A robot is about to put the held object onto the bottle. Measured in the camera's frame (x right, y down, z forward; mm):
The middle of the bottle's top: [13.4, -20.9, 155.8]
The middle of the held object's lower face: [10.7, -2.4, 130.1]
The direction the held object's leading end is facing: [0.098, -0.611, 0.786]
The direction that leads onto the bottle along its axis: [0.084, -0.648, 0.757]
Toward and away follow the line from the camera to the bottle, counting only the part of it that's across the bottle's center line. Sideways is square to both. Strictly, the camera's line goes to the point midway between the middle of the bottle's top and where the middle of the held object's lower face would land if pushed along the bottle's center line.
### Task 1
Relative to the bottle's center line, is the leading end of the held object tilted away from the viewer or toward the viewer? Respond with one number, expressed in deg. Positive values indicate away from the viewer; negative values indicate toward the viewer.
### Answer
3

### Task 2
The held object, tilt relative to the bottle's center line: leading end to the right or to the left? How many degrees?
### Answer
1 degree right

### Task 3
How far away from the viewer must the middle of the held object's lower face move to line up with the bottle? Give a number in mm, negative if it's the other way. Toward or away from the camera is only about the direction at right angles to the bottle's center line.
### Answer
2.6
